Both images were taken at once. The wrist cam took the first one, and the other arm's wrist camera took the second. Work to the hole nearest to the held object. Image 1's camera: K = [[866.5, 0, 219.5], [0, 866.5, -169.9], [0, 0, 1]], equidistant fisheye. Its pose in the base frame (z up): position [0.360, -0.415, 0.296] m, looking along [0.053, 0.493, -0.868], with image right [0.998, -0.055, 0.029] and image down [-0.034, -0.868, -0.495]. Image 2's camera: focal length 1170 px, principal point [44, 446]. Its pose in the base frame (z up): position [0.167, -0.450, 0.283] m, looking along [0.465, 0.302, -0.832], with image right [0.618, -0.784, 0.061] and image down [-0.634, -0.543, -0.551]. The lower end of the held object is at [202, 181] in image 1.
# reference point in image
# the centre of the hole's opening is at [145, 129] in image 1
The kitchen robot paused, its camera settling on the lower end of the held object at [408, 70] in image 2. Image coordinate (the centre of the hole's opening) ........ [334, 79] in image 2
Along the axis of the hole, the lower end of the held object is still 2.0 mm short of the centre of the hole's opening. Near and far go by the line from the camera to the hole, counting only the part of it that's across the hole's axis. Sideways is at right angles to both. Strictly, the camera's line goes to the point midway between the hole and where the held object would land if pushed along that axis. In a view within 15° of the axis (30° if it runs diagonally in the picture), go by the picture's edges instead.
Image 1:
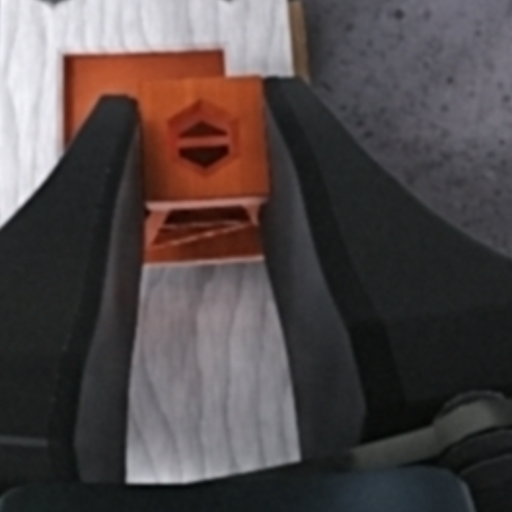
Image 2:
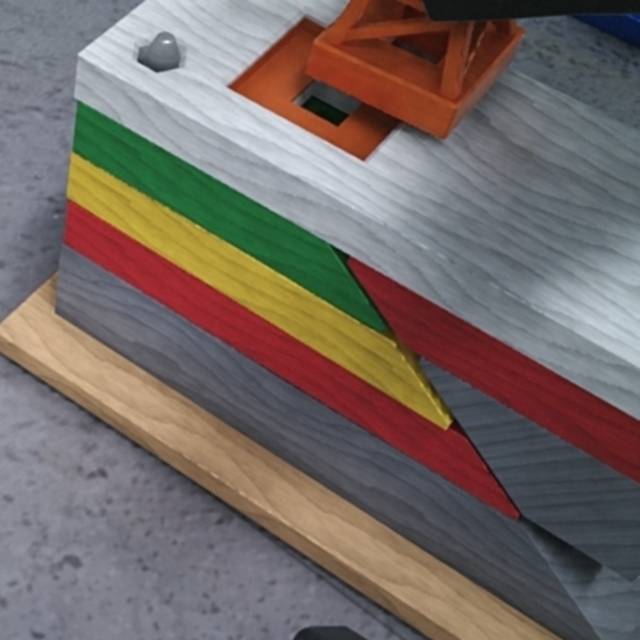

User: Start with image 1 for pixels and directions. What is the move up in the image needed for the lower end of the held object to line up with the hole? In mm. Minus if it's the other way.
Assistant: +9.7
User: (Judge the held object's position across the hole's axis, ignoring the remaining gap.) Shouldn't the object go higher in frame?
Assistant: Yes
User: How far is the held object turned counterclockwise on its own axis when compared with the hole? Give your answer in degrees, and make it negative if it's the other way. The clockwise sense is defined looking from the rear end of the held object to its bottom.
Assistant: +0.8
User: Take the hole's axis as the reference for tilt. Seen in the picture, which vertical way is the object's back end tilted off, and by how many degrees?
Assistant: Up, 1.8°
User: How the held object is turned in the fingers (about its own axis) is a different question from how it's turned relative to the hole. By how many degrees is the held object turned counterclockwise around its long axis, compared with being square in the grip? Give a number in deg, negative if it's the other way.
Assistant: +1.4
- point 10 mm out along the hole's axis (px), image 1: [142, 120]
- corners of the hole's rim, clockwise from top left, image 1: [58, 49], [227, 44], [237, 211], [59, 216]
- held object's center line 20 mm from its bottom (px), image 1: [203, 163]
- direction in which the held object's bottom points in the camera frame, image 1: [-0.02, 0.52, 0.85]
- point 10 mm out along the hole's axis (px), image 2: [349, 36]
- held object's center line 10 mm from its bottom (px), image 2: [423, 25]
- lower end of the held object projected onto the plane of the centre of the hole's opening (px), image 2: [405, 78]
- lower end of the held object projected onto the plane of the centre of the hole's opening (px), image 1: [202, 182]
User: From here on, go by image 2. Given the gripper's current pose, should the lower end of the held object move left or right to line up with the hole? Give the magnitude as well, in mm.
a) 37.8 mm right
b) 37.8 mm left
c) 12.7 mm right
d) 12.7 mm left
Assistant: d
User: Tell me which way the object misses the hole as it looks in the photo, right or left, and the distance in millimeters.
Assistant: Right, 12.7 millimeters
